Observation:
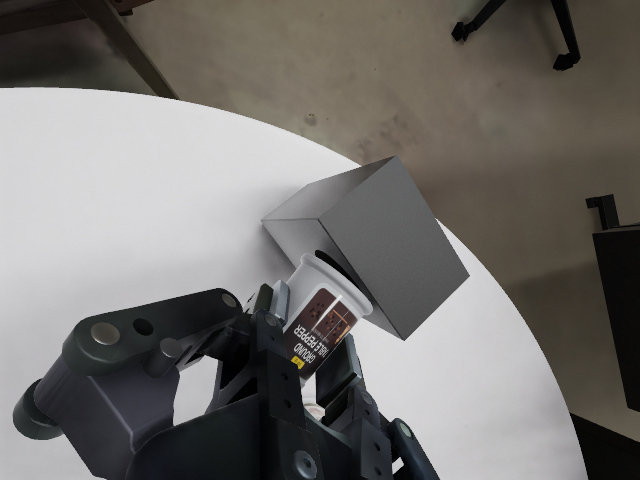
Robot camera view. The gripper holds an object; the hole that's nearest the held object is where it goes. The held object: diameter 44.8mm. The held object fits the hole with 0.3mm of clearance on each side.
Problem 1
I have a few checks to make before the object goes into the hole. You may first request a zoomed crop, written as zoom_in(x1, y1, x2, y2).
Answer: zoom_in(270, 200, 430, 360)
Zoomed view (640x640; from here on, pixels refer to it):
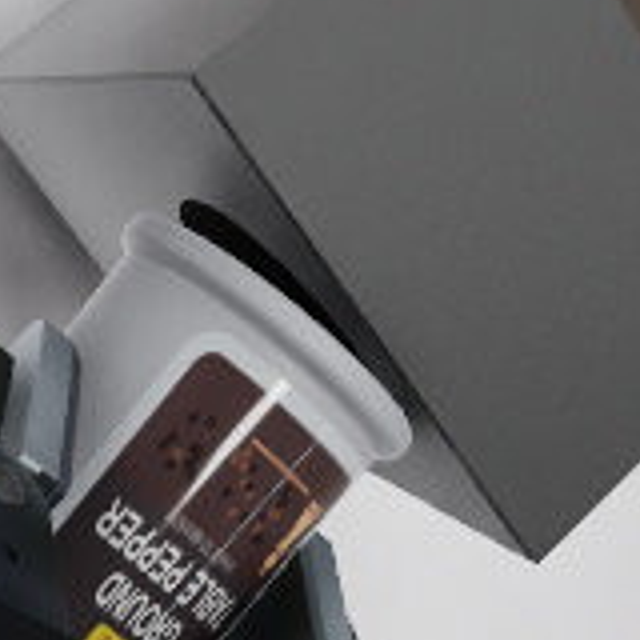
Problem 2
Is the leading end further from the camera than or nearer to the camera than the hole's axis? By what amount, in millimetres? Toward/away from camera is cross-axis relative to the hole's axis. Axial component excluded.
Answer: Can't tell exactly from this view: somewhere between 24.0 mm nearer and 12.0 mm nearer. I'd look again from closer, or from another side.
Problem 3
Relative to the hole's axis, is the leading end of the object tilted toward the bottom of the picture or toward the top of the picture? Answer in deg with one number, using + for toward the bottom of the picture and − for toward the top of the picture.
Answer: -9
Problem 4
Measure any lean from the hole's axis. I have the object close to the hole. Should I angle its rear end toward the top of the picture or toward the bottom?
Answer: Top
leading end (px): [274, 324]
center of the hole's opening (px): [286, 326]
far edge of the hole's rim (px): [262, 346]
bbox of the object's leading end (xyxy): [140, 207, 416, 439]
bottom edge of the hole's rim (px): [395, 452]
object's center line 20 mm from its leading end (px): [172, 447]
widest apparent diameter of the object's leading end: 354 px
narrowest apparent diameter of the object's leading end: 56 px
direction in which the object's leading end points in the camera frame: [0.64, -0.74, 0.21]
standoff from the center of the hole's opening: 4.8 mm
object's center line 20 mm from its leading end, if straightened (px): [154, 428]
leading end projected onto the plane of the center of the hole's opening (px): [302, 300]
